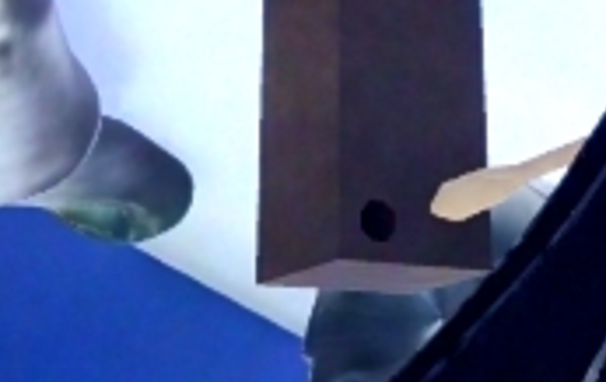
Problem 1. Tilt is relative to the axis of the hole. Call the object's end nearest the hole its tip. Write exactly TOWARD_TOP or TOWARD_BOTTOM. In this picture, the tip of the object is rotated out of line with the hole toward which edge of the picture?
TOWARD_BOTTOM
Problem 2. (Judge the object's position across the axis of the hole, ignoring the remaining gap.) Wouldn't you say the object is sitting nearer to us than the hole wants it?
Yes
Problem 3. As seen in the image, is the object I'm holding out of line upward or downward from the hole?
downward
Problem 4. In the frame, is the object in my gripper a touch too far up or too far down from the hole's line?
down
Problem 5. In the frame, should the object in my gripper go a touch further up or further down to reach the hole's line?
up
